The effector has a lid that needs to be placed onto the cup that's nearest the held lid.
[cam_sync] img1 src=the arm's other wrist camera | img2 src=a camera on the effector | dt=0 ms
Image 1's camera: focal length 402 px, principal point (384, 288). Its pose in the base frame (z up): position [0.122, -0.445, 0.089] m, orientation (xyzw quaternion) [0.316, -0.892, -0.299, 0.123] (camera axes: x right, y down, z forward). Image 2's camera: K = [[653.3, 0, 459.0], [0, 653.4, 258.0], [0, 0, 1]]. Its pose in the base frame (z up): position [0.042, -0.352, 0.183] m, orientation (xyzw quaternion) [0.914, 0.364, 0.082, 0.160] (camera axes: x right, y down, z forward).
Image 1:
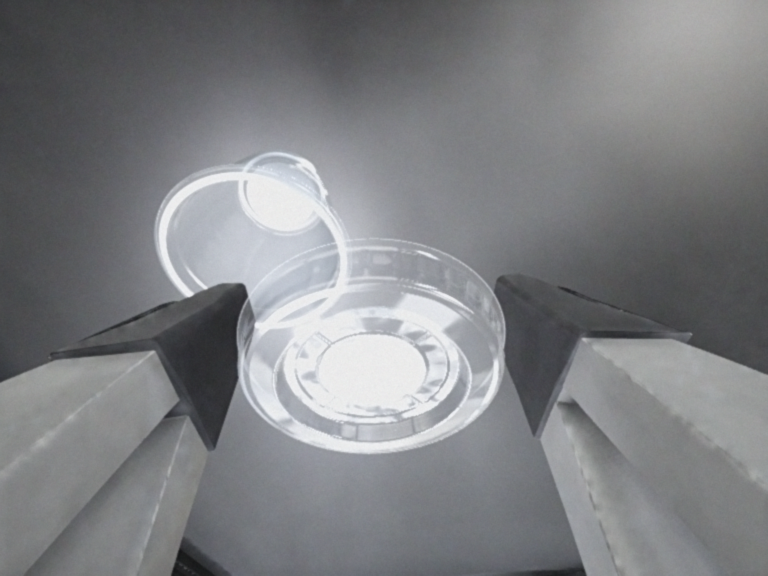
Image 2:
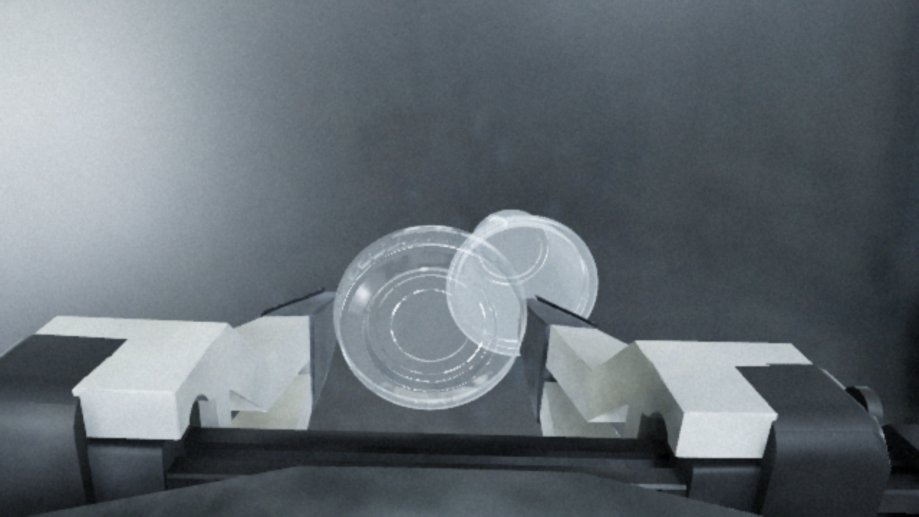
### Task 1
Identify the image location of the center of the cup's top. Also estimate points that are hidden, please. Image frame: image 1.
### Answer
(255, 261)
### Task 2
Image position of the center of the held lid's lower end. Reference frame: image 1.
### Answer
(372, 352)
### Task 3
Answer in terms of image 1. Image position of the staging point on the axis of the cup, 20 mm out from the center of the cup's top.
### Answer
(232, 321)
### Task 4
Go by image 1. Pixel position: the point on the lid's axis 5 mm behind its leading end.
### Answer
(372, 374)
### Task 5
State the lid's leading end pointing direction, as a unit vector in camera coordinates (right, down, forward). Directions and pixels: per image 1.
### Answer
[-0.03, -0.61, 0.79]
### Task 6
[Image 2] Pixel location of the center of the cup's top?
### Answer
(522, 290)
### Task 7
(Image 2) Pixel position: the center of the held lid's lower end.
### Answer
(430, 317)
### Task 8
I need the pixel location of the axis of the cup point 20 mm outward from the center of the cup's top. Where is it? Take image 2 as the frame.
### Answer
(532, 321)
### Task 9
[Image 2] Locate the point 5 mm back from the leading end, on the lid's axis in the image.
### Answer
(430, 327)
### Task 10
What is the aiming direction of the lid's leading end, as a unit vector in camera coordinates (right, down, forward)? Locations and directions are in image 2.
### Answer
[-0.04, -0.35, 0.94]
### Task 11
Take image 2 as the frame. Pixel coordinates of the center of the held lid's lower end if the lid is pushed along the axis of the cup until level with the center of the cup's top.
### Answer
(431, 276)
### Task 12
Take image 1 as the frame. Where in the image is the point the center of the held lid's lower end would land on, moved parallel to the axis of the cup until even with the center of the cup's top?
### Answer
(371, 268)
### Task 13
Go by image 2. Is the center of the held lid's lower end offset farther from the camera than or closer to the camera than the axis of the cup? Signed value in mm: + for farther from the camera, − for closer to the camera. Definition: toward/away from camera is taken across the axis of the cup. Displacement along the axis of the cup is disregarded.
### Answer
-8.2
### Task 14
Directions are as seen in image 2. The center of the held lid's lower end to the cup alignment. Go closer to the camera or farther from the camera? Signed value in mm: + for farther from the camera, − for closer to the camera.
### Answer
8.2
